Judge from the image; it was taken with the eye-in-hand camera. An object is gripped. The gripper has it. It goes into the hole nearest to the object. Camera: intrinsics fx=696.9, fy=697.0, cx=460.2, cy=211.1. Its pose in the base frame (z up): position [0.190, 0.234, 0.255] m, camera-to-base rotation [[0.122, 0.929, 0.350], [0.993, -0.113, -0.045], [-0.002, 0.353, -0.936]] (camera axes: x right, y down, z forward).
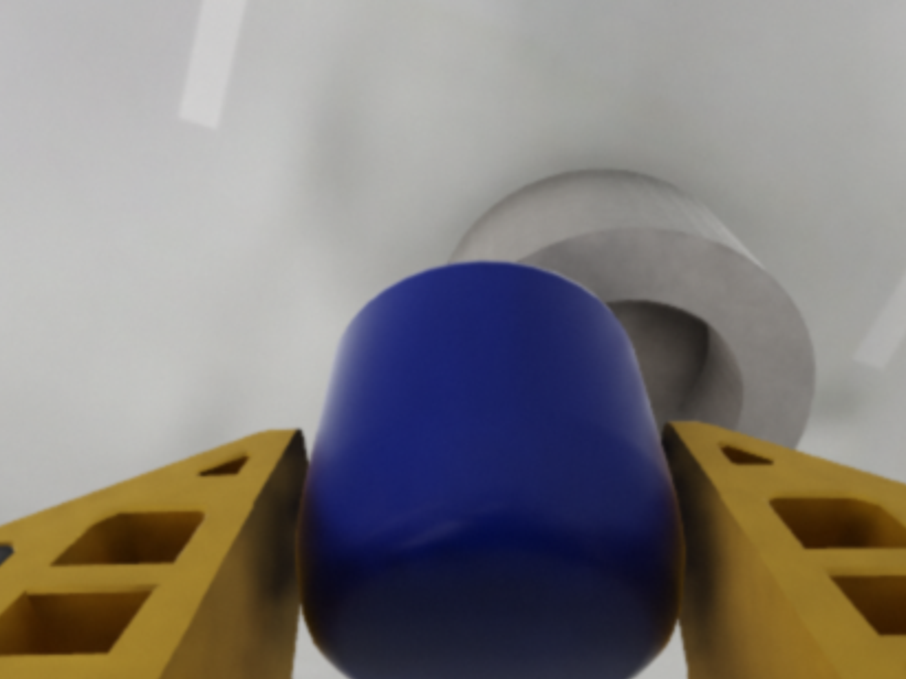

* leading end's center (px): (483, 372)
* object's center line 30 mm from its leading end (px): (489, 568)
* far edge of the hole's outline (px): (639, 499)
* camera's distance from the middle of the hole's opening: 13.8 cm
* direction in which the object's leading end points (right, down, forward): [0.01, -0.53, 0.85]
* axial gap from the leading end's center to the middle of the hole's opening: 0.0203 m
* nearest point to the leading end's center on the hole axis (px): (650, 485)
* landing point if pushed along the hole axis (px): (479, 306)
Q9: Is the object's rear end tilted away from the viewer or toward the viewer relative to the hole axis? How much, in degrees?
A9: away, 11°
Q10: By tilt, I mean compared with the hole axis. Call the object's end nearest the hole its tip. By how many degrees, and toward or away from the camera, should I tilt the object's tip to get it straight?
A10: 11 degrees, away from the camera.
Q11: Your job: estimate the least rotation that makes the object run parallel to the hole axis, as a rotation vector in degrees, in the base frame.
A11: [-2, -11, 0]
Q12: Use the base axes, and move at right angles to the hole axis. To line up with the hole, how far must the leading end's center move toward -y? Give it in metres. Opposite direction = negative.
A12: -0.0239
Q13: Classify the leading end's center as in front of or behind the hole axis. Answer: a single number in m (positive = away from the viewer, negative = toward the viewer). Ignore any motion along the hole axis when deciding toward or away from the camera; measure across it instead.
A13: -0.0265
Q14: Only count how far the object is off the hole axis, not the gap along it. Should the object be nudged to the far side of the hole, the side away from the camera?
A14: Yes
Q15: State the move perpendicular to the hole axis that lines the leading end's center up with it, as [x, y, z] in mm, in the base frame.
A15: [24.0, 23.9, 0.0]
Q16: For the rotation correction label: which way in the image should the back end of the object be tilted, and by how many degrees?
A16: Right, 3°
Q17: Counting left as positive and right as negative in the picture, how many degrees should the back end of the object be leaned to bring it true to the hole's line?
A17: -3°
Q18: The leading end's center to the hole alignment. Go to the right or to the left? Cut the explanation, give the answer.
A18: right
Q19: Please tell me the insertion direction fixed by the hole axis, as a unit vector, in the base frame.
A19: [0.00, 0.00, -1.00]
